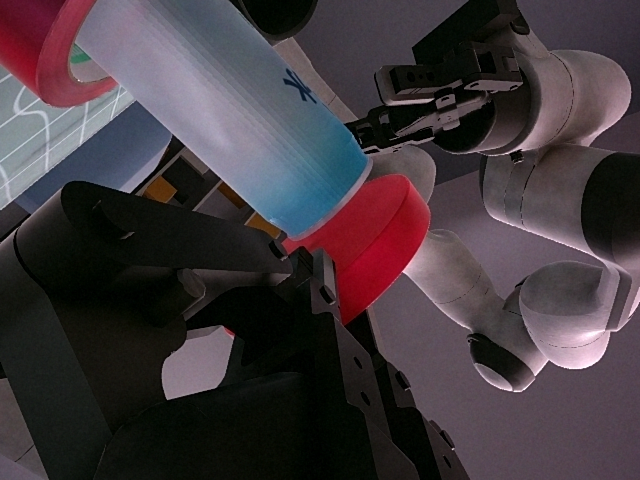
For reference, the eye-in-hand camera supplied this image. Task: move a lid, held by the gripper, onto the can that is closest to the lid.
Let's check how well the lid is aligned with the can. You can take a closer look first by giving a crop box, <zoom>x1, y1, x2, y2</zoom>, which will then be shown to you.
<zoom>240, 70, 520, 350</zoom>
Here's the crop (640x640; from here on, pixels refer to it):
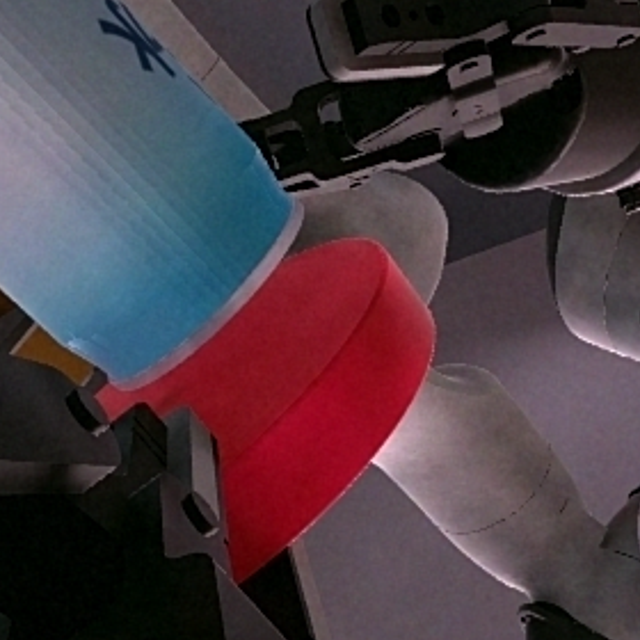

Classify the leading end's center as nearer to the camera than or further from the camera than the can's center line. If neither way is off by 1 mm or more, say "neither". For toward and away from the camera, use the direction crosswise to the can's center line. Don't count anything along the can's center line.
Nearer

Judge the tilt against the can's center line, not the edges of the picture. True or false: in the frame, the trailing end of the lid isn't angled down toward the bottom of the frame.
False

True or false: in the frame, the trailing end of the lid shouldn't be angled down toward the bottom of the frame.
True
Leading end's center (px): [163, 404]
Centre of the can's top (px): [206, 295]
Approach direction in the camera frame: [-0.70, -0.66, -0.27]
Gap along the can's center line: 6.2 mm
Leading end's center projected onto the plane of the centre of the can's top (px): [139, 382]
